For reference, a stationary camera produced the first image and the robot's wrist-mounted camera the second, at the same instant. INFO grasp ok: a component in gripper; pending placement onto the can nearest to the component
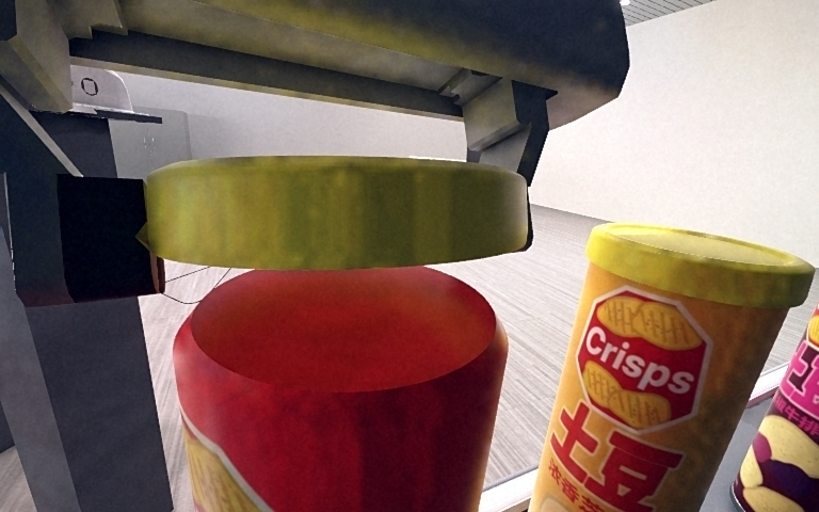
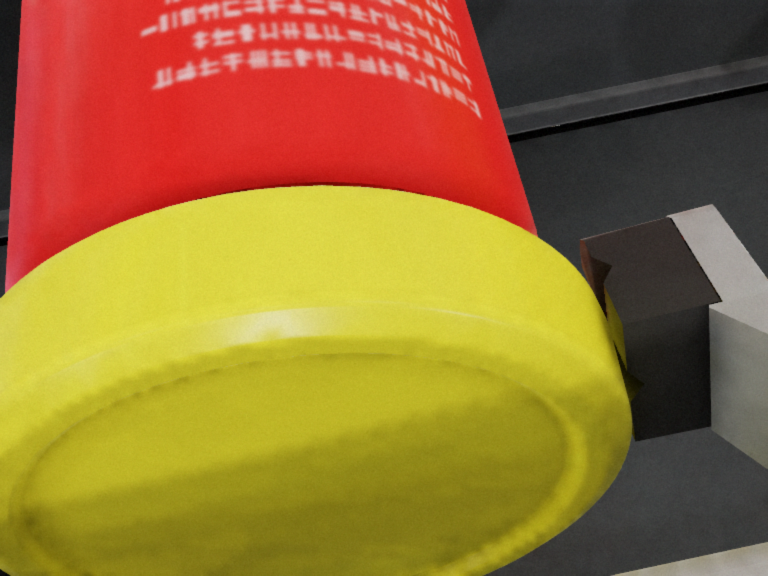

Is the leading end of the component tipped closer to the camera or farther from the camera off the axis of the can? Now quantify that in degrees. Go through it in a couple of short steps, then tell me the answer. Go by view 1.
If it were straight, the component would be seen about 76° from end-on
It's seen about 84° from end-on
Its tail end leans 84 - 76 = 8° farther from the camera, so its leading end points closer to the camera
=> 8° closer
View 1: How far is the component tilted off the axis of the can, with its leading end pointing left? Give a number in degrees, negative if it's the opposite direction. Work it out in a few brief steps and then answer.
Leading end at (354, 237)
10 mm back along its center line: (353, 191)
If it were straight, that would be at (355, 191)
The difference has a component of 2.7 px left
At about 4.74 px/mm, that's 2.7 / 4.74 = 0.6 mm
Its tail end leans asin(0.6 / 10) = 3° that way, so its leading end points right
=> -3
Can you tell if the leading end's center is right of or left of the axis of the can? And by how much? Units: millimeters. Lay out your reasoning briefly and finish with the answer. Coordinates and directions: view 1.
Leading end at (354, 237), can at (354, 298)
Gap along the axis ≈ 12.7 mm
Pushed straight on, it lands at (352, 290)
Its miss has a component of 2.3 px left
Scale that way ≈ 4.49 px/mm
Offset = 2.3 / 4.49 = 0.5 mm
=> 0.5 mm left
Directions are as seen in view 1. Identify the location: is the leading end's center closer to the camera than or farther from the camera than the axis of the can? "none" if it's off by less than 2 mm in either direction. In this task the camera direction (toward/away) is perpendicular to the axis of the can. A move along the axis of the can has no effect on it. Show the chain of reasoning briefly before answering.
View 1: leading end at (354, 237), can at (354, 298)
View 2: leading end at (300, 408), can at (288, 330)
Let g be the gap along the axis, d the offset away from view 1's camera, and s the offset to the right in view 1
s ≈ -0.5 mm
In view 1 it looks 13.3 mm out along the axis: 0.91 g + 0.41 d = 13.3
In view 2 it looks 9.1 mm out along the axis: 0.88 g - 0.46 d + 0.07 s = 9.1
Solving: g = 12.7 mm, d = 4.4 mm
=> farther
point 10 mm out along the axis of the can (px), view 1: (356, 254)
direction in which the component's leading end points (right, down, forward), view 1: [0.00, 0.99, 0.16]
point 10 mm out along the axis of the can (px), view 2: (298, 402)
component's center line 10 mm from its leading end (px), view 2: (307, 486)
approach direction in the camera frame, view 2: [-0.17, -0.85, 0.50]
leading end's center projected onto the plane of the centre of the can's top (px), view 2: (287, 314)
